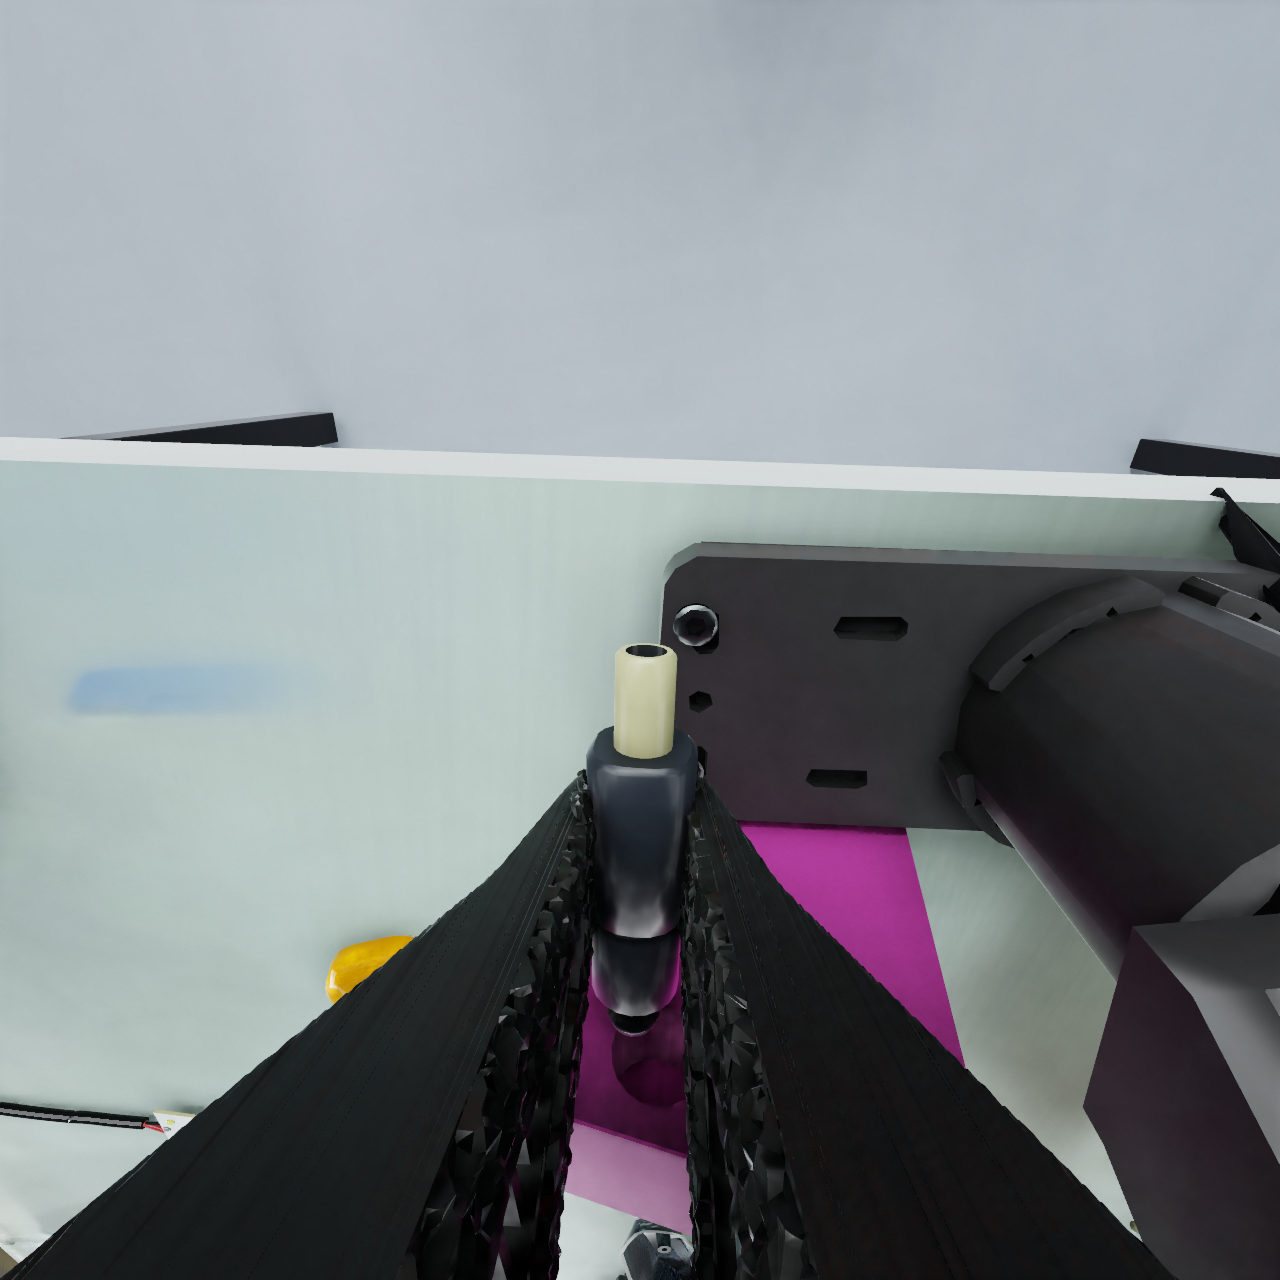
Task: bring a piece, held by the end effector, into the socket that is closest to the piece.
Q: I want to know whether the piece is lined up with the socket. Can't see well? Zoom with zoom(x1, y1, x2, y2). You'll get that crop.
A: zoom(300, 790, 790, 1280)
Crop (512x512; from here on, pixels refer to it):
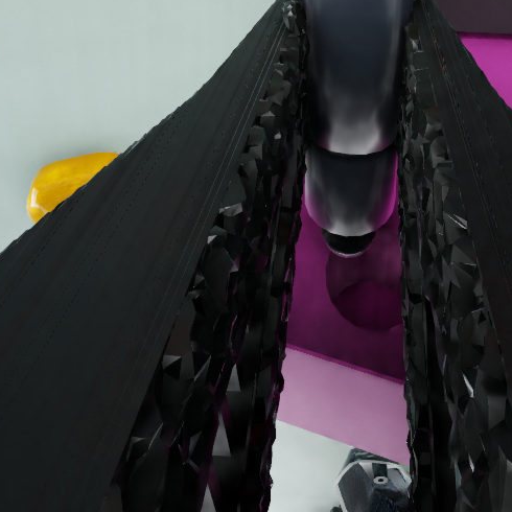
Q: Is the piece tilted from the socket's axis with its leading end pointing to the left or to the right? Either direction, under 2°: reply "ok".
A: ok
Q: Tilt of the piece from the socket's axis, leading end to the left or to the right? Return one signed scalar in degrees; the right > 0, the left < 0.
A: +1
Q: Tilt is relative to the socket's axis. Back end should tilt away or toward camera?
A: toward
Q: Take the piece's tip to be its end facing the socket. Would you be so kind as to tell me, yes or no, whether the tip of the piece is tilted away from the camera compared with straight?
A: No
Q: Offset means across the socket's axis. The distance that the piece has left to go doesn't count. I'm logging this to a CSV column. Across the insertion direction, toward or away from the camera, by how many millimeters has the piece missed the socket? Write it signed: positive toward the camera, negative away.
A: -4.0
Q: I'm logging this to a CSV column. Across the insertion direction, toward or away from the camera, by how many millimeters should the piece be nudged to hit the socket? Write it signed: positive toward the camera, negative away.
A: 4.0
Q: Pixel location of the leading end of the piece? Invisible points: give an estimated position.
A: (348, 236)
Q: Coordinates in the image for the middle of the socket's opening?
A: (374, 274)
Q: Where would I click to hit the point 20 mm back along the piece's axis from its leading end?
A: (351, 138)
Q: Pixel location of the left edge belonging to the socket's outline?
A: (325, 268)
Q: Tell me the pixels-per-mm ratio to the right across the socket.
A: 6.1
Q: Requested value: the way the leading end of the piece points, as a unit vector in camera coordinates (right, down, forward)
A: [-0.03, 0.96, 0.27]
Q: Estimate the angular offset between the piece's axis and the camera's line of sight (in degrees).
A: 41°
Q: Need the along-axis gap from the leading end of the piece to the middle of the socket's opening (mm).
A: 2.7 mm
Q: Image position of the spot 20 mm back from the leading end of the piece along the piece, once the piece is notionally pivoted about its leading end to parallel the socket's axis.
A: (353, 155)
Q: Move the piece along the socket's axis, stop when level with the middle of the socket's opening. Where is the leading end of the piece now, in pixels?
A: (347, 245)
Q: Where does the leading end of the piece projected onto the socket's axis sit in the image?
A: (374, 264)
